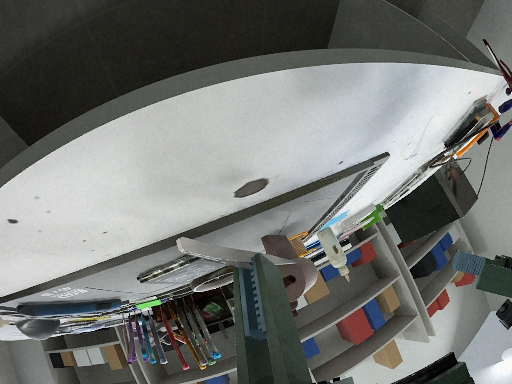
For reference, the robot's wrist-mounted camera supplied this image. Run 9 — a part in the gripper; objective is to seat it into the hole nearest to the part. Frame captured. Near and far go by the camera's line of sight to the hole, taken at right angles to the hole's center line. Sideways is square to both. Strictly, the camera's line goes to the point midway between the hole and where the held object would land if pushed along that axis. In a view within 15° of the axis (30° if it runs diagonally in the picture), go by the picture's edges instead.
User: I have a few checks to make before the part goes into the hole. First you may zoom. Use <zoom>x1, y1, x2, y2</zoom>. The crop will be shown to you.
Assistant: <zoom>230, 220, 330, 320</zoom>
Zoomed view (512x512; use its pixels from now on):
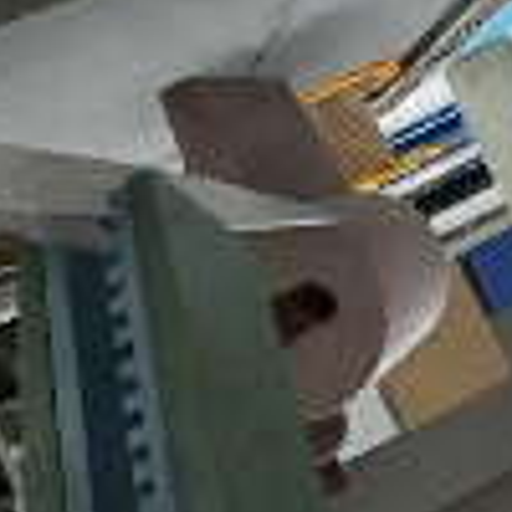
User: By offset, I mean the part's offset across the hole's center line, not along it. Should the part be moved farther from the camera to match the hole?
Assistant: Yes
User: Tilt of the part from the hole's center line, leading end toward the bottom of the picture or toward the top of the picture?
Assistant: Down
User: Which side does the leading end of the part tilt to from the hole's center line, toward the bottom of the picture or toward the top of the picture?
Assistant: Down
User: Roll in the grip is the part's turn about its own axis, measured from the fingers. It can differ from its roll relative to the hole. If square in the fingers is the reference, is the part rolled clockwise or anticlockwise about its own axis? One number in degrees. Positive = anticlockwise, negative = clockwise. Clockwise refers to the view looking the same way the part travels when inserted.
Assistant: 5
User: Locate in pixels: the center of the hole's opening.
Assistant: (283,321)
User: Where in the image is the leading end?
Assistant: (300,244)
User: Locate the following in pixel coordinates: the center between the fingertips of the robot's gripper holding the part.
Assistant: (138,247)
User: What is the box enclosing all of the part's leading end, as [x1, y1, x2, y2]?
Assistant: [255, 215, 346, 272]
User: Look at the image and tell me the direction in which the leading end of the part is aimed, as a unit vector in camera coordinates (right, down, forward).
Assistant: [0.45, 0.36, 0.81]
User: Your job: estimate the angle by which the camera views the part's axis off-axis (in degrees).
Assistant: 19 degrees
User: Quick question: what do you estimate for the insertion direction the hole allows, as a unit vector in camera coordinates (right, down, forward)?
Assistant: [0.46, 0.18, 0.87]
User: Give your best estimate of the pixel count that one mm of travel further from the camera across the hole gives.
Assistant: 5.0
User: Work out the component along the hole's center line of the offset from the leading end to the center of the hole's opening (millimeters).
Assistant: 4.3 mm
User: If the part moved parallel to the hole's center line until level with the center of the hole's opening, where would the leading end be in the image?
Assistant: (308,241)
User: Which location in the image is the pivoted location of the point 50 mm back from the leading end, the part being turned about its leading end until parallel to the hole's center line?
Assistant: (183,289)
